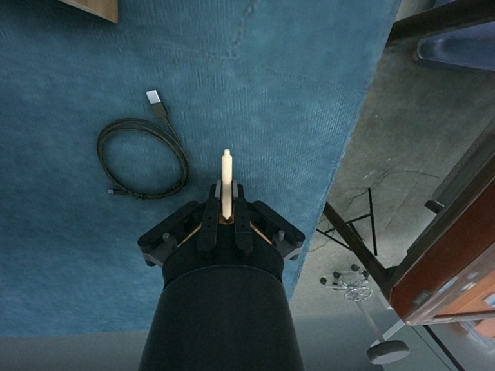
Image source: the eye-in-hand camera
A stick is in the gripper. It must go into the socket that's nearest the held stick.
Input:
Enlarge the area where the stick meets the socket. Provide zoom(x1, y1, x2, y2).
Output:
zoom(170, 160, 270, 260)
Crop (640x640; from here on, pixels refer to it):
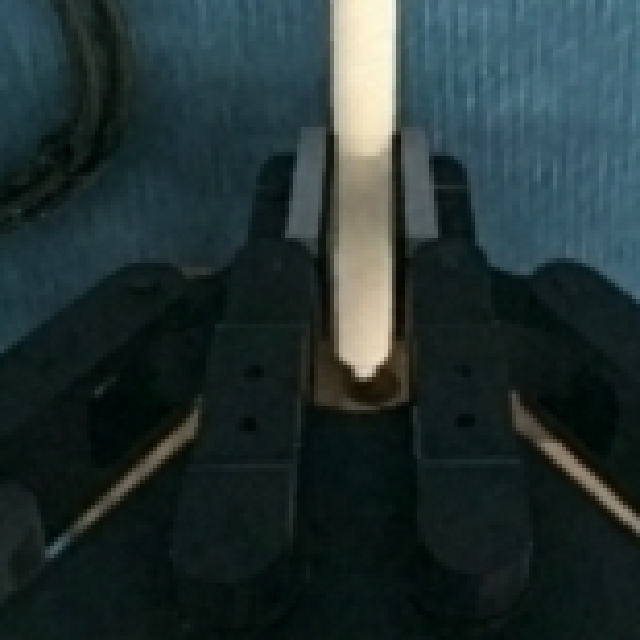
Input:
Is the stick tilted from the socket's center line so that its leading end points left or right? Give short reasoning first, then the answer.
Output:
Leading end at (363, 372)
50 mm back along its center line: (364, 181)
If it were straight, that would be at (372, 175)
The difference has a component of 7.9 px left
At about 5.24 px/mm, that's 7.9 / 5.24 = 1.5 mm
Its rear end leans asin(1.5 / 50) = 2° that way, so its leading end points right
Answer: right
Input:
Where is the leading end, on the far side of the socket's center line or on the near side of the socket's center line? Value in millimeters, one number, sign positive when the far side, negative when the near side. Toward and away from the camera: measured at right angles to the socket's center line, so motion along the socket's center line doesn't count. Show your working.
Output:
Leading end at (363, 372), socket at (371, 385)
Gap along the axis ≈ 1.4 mm
Pushed straight in, it lands at (363, 377)
Its miss has a component of 7.4 px to the far side
Scale that way ≈ 3.13 px/mm
Offset = 7.4 / 3.13 = 2.4 mm
Answer: 2.4
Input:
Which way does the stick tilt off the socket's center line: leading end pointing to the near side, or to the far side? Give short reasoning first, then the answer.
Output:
If it were straight, the stick would be seen about 49° from end-on
It's seen about 46° from end-on
Its rear end leans 49 - 46 = 3° to the near side, so its leading end points to the far side
Answer: far side
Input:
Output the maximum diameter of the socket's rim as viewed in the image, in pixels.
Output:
59
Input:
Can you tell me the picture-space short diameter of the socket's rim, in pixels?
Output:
40
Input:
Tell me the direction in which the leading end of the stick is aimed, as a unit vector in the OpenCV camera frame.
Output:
[-0.07, 0.84, 0.54]
